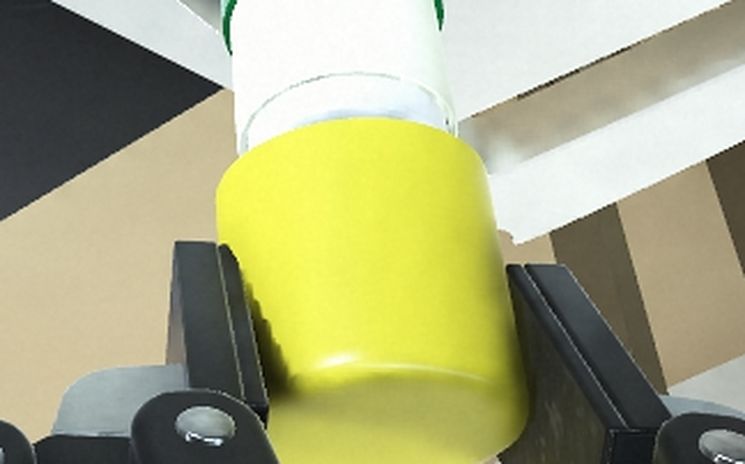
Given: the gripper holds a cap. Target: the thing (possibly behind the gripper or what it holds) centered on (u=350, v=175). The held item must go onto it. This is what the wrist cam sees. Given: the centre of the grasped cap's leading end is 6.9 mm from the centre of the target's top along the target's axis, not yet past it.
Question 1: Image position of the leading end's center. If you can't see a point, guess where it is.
[350, 193]
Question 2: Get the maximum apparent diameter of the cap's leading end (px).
272
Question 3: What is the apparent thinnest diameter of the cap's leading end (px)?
144
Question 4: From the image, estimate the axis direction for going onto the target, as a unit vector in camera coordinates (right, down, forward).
[0.01, -0.72, 0.70]
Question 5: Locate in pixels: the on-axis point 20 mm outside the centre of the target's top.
[367, 316]
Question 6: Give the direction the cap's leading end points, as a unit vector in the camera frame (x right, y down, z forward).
[-0.01, -0.78, 0.63]
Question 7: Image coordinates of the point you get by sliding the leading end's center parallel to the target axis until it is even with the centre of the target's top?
[345, 147]
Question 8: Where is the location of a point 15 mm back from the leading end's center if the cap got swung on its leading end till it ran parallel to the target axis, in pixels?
[363, 303]
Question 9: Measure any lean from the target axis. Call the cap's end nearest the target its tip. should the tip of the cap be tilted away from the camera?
yes
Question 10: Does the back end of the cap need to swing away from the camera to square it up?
No
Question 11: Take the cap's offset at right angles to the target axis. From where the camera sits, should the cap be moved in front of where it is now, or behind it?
behind
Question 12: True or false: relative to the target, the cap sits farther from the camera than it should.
False
